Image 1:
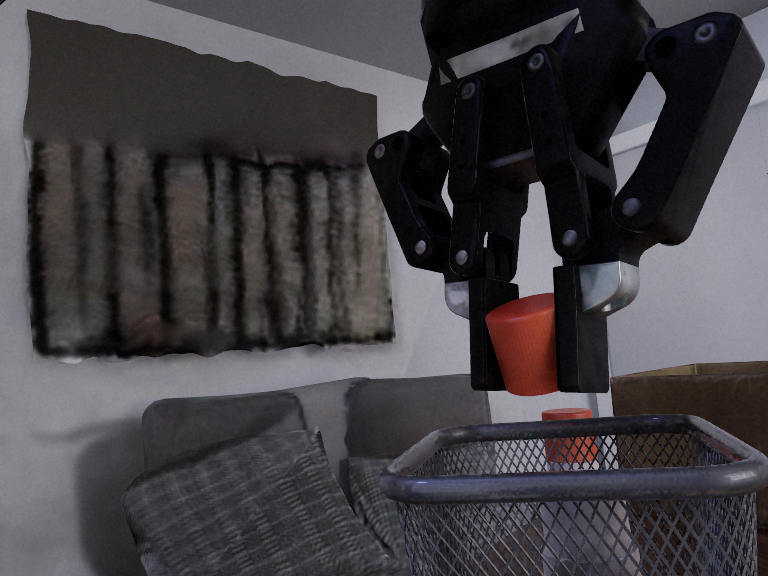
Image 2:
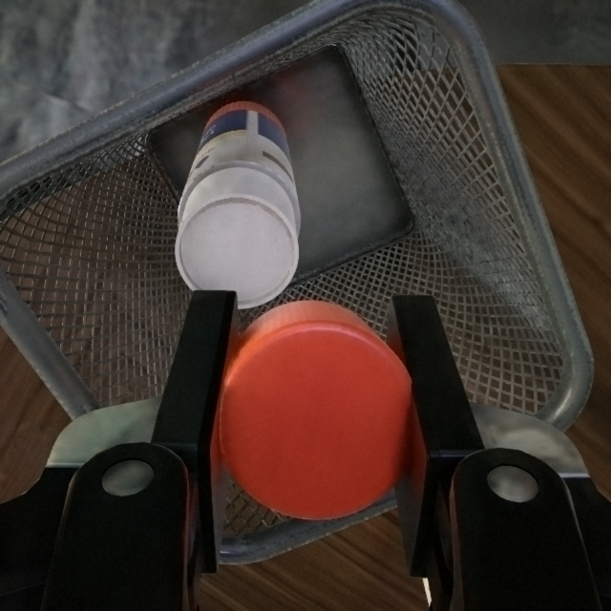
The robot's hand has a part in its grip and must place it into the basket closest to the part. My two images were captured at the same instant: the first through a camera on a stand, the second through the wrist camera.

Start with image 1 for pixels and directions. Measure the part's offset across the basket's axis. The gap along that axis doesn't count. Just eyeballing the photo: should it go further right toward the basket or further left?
It should go further right.

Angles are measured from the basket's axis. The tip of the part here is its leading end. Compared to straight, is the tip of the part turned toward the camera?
No

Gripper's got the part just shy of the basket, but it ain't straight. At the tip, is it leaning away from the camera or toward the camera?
Away

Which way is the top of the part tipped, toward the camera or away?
toward

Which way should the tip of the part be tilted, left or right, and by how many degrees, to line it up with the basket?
Left, 9 degrees

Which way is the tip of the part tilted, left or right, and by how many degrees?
Right, 9 degrees
